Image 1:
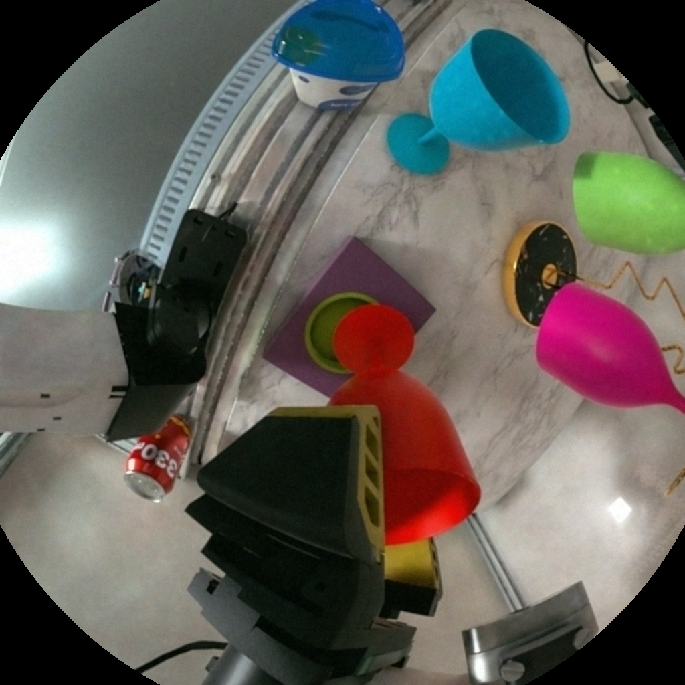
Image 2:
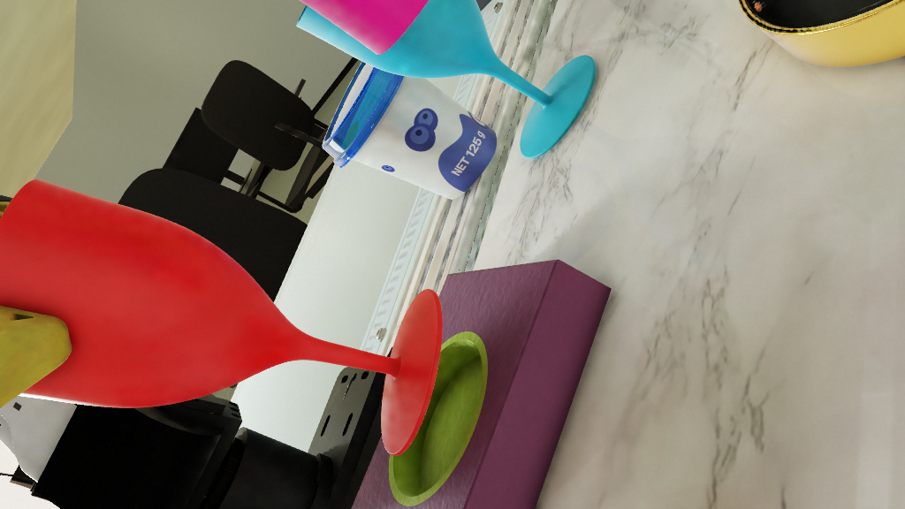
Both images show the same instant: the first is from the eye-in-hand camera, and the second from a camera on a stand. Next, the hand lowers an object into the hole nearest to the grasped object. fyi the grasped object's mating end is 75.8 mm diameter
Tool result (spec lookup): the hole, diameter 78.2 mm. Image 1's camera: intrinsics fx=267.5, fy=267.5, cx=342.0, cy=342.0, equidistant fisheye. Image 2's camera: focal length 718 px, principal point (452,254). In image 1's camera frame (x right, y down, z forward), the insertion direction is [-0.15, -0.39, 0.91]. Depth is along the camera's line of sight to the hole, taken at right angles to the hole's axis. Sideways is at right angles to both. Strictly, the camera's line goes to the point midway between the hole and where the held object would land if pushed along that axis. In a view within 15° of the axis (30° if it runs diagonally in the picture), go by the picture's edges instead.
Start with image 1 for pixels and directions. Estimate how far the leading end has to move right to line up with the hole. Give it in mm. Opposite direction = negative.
-18
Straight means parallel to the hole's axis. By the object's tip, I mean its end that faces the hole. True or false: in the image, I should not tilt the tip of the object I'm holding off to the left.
False
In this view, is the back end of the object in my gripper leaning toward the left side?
Yes
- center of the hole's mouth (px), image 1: (348,335)
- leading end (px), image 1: (374,342)
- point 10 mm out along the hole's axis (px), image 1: (350,339)
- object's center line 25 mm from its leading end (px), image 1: (375,356)
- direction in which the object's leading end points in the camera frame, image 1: [0.05, -0.47, 0.88]
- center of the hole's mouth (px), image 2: (435,414)
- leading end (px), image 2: (411,370)
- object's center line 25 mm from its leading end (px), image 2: (359,359)
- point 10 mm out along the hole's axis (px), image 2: (417,407)
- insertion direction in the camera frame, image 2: [0.83, 0.44, 0.34]
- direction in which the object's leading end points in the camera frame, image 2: [0.92, 0.25, 0.29]
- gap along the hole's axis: 25 mm
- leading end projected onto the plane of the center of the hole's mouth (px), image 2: (458,391)
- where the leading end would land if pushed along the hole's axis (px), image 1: (367,333)
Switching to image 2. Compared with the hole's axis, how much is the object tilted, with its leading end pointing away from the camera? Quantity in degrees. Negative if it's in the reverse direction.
-5
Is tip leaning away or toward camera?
toward
